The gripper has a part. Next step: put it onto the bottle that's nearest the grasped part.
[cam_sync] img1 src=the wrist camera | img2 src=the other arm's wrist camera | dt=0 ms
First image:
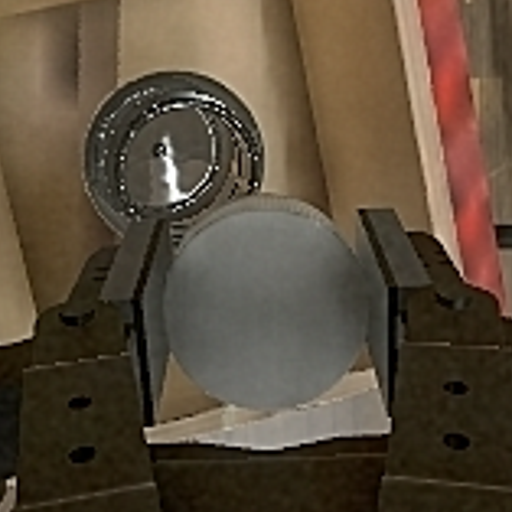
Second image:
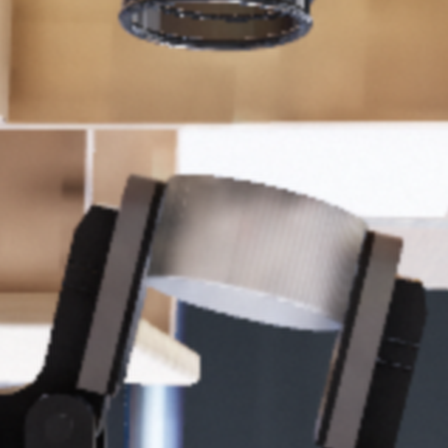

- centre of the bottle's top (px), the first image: (189,172)
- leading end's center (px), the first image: (264,286)
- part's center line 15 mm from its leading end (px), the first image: (265,306)
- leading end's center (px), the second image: (267,203)
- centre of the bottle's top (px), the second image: (215,27)
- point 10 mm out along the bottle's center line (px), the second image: (213,87)
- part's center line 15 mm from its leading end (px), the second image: (247,286)
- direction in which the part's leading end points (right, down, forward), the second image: [0.23, -0.97, 0.01]
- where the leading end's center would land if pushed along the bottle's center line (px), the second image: (272,60)
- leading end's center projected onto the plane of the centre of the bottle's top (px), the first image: (240,260)
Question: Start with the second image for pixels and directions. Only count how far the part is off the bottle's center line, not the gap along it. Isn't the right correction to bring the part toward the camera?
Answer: Yes
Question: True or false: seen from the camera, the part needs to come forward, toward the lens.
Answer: True
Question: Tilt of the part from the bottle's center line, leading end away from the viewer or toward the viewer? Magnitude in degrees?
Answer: 0 degrees
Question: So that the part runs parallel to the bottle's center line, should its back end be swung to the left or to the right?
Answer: right
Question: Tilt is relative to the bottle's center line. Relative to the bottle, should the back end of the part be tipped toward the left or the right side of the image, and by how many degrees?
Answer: Toward the right side, 12 degrees
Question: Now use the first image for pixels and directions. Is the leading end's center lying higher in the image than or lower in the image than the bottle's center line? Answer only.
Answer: lower
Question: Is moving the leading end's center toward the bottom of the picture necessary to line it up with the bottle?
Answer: no
